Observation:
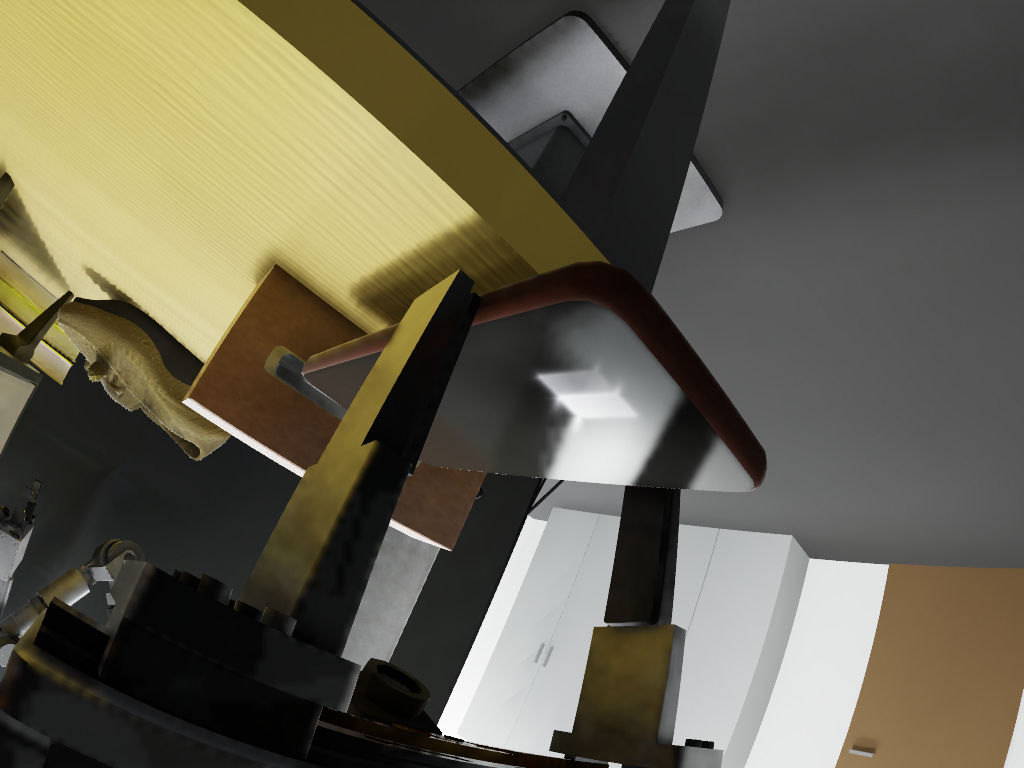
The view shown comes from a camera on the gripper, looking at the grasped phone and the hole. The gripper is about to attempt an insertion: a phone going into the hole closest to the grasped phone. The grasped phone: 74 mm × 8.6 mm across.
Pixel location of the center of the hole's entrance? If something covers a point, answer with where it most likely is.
(350, 410)
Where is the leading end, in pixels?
(369, 415)
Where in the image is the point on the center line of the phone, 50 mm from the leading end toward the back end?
(428, 412)
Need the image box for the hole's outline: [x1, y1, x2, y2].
[276, 353, 417, 461]
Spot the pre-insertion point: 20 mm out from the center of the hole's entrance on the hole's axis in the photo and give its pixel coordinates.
(368, 408)
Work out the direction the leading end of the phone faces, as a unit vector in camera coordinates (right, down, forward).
[-0.64, 0.07, 0.77]
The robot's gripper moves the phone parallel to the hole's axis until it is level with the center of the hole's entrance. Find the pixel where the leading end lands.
(357, 415)
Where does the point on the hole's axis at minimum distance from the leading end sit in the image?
(361, 409)
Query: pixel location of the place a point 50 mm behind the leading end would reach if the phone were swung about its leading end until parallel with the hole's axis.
(429, 413)
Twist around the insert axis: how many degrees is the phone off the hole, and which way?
2°, clockwise
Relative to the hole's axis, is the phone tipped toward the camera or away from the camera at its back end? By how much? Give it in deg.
0°
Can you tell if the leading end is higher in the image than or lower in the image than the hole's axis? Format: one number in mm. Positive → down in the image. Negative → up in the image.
2.7
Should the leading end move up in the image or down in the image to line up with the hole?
up
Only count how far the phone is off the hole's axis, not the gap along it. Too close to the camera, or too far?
Too far.
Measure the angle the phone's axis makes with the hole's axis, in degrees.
0°
